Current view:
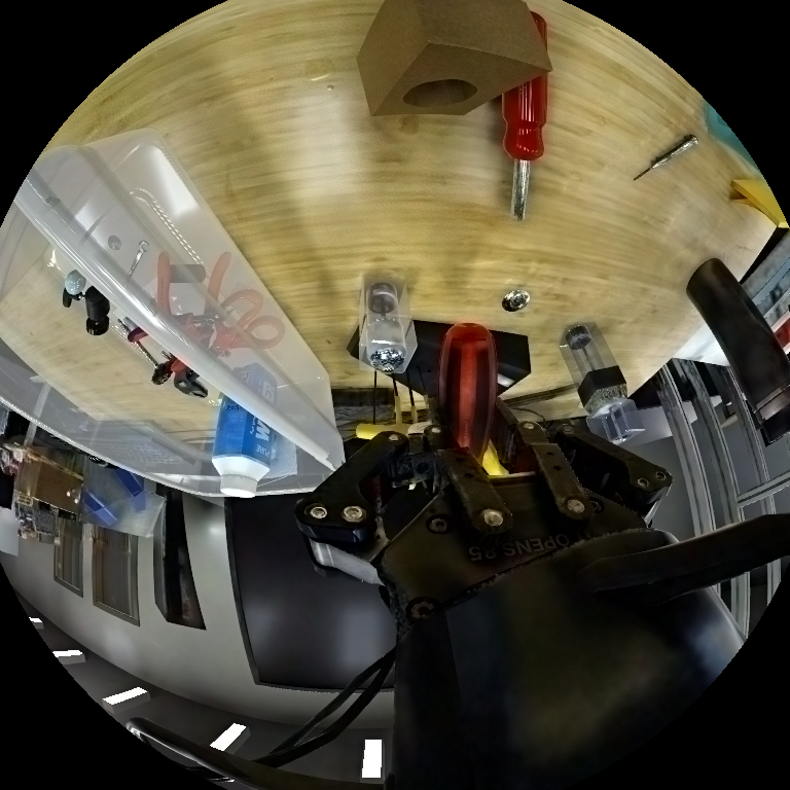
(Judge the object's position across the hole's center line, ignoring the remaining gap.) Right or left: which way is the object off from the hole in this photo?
It's off to the left.
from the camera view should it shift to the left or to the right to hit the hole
to the right
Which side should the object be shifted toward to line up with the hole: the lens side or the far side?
the lens side
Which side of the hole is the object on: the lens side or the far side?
the far side
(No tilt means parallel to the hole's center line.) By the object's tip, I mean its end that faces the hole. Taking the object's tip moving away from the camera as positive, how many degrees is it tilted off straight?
9°
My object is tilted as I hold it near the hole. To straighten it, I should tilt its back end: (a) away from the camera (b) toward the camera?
a
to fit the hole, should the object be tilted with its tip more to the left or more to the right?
left
